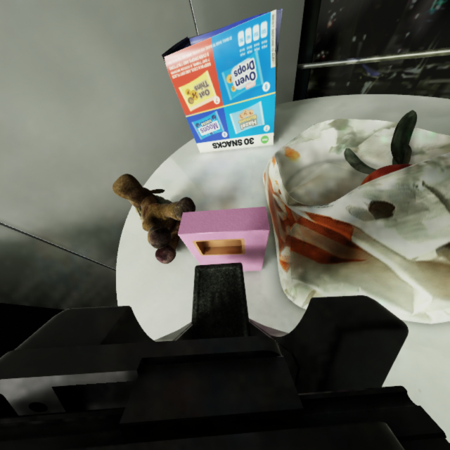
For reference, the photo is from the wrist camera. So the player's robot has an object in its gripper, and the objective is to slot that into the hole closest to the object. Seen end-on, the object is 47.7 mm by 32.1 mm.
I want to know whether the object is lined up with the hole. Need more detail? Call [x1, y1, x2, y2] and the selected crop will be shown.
[150, 220, 310, 380]
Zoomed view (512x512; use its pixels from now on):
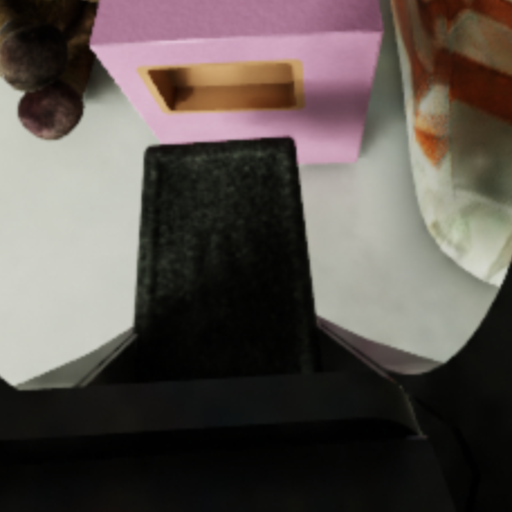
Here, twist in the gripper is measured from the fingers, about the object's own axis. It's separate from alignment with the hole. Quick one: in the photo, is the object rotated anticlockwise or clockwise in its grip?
It's rotated anticlockwise in its grip.
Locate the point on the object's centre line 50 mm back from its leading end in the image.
(228, 331)
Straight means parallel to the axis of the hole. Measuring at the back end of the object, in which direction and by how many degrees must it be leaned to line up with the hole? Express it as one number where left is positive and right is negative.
+4°
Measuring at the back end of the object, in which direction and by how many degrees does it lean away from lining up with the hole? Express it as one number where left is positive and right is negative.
-4°
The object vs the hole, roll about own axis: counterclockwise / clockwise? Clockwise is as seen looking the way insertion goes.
clockwise
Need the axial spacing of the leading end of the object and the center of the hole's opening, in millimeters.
25 mm
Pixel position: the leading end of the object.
(222, 154)
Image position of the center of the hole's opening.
(225, 89)
